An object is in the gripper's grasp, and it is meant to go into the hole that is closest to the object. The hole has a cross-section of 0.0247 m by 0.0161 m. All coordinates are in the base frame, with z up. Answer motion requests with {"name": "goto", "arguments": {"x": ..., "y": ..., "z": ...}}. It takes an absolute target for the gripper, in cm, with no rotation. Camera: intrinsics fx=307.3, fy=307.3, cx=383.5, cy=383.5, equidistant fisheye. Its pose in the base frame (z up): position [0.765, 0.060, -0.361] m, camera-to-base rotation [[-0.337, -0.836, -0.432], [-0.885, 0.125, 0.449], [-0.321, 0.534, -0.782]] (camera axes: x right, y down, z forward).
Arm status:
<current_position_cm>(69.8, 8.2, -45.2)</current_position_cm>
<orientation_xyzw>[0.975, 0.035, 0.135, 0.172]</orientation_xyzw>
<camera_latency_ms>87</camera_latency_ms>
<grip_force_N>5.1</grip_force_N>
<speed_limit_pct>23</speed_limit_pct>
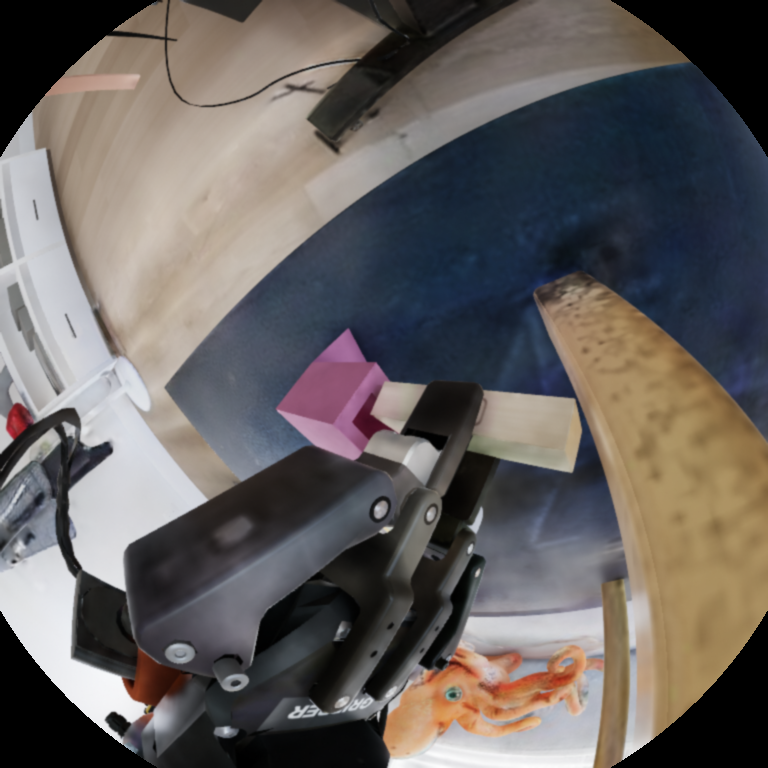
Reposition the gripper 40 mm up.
{"name": "goto", "arguments": {"x": 69.8, "y": 8.2, "z": -41.2}}
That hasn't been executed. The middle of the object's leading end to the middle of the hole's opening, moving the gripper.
{"name": "goto", "arguments": {"x": 69.4, "y": 9.0, "z": -44.7}}
